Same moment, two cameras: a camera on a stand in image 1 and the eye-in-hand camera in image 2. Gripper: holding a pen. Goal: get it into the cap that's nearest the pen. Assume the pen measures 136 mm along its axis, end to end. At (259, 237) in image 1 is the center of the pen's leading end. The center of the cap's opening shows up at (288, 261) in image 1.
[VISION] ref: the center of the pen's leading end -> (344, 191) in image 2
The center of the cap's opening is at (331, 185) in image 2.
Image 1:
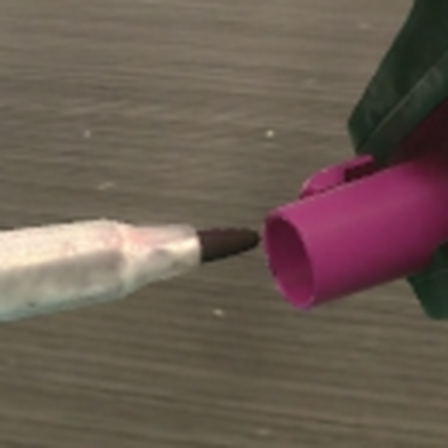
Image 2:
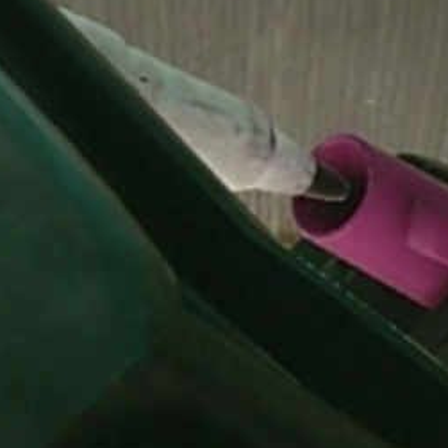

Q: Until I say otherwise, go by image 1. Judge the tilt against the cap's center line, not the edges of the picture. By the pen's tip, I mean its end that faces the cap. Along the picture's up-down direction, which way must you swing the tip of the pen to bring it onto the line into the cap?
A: Upward
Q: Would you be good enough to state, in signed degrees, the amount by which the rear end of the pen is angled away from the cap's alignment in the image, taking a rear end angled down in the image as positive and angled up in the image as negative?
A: -9°
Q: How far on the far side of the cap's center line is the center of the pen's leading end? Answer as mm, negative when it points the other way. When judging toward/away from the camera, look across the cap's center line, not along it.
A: 2
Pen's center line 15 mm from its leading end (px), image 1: (121, 258)
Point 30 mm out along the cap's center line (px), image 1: (13, 357)
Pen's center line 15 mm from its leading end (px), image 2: (246, 150)
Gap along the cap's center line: 1 mm
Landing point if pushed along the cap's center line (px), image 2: (354, 196)
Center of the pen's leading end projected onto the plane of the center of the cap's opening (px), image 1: (271, 233)
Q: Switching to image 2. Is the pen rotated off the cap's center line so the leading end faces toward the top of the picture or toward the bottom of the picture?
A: Up
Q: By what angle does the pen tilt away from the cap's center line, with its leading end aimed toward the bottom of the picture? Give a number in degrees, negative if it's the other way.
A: -5
